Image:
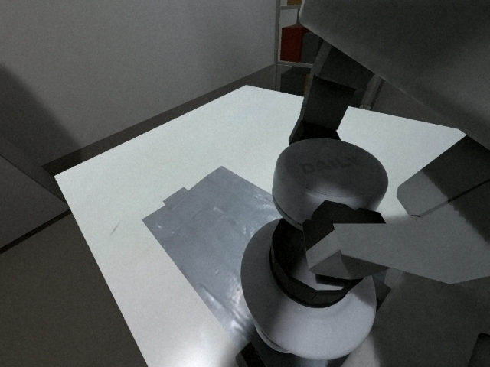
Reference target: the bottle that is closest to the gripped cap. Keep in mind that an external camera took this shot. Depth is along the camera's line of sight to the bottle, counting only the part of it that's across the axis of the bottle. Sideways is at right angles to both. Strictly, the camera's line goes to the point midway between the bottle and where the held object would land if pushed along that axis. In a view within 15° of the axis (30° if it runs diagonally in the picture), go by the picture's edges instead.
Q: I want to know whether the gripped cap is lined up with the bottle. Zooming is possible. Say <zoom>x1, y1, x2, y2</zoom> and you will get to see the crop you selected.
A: <zoom>170, 117, 420, 367</zoom>
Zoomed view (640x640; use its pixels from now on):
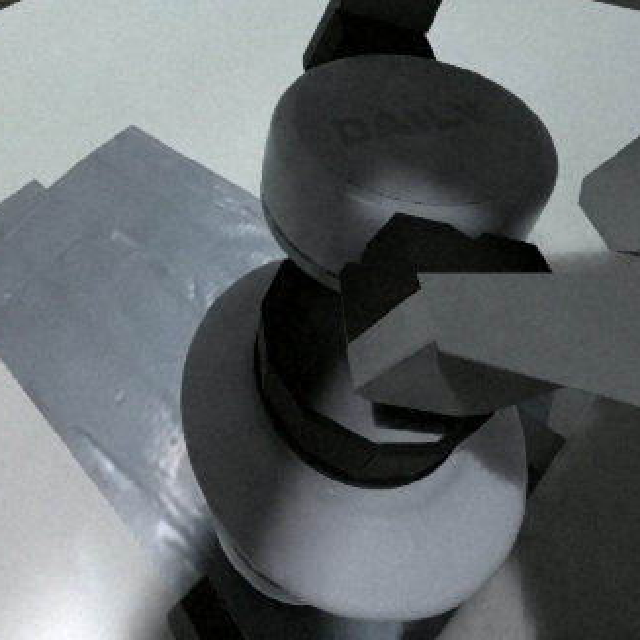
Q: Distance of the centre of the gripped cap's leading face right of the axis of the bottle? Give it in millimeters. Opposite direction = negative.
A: -6.7
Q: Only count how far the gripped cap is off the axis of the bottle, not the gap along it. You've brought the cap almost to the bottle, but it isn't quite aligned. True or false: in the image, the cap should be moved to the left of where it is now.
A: False
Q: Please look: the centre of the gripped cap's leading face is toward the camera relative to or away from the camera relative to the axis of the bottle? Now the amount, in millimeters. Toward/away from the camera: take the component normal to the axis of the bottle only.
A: Away, 19.1 mm
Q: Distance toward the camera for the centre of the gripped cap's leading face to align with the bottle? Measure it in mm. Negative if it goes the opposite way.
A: 19.1
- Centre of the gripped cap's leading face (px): (377, 202)
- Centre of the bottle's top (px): (374, 327)
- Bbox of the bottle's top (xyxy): [263, 237, 500, 454]
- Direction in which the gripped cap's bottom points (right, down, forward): [0.07, 0.70, 0.71]
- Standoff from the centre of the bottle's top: 5.9 mm
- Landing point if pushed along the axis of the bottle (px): (370, 222)
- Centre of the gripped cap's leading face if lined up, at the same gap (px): (383, 310)
